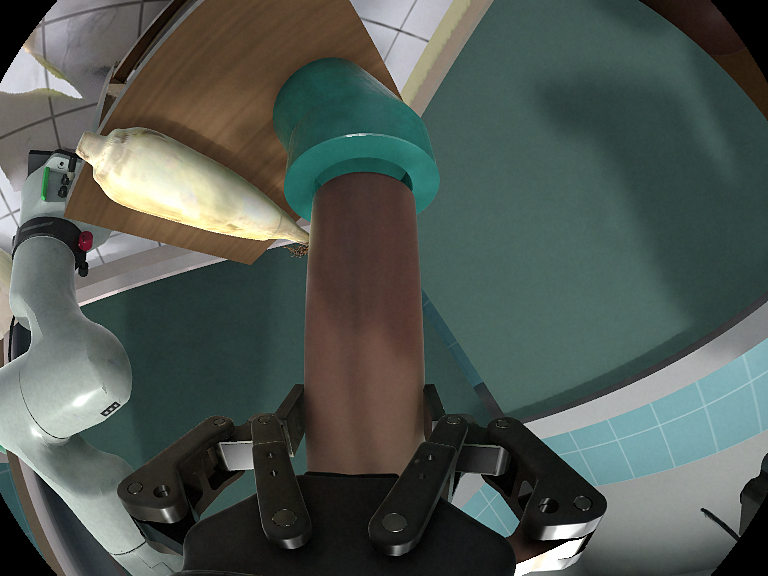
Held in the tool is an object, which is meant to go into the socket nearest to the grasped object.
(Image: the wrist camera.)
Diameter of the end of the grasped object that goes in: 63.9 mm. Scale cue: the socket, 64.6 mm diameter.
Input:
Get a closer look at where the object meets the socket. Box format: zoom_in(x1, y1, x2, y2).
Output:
zoom_in(140, 150, 550, 560)
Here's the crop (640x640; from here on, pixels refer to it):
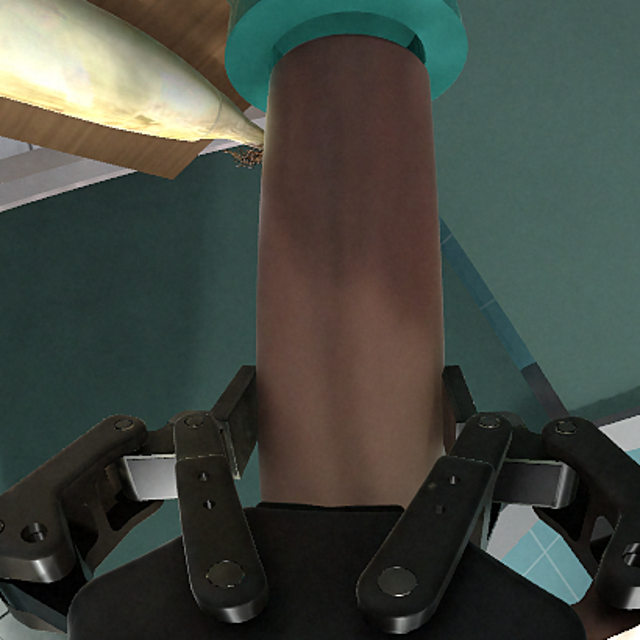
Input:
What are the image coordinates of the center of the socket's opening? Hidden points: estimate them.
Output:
(347, 66)
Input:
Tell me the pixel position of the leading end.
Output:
(349, 78)
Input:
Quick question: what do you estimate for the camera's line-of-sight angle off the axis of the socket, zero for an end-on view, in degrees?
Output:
52.0 deg
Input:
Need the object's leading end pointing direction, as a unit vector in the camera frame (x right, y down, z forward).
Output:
[-0.02, -0.97, 0.26]
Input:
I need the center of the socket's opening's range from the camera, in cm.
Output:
19.4 cm
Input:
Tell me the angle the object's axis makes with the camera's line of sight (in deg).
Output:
58.1 deg
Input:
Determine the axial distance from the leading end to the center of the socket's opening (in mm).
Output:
5.8 mm
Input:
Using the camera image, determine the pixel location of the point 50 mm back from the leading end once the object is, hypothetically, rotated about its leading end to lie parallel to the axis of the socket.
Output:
(358, 192)
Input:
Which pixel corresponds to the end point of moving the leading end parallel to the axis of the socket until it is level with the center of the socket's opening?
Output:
(348, 67)
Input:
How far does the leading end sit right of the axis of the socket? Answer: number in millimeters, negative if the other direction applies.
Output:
0.7
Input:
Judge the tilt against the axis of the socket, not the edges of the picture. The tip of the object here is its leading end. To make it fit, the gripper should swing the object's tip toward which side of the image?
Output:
Left
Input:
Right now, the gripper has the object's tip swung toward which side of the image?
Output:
Right
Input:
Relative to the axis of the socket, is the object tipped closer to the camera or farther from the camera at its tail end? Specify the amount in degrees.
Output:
farther, 4.5 deg
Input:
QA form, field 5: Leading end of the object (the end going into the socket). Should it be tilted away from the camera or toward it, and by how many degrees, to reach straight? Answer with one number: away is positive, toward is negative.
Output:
4.5°
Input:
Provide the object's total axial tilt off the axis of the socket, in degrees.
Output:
6.1 deg
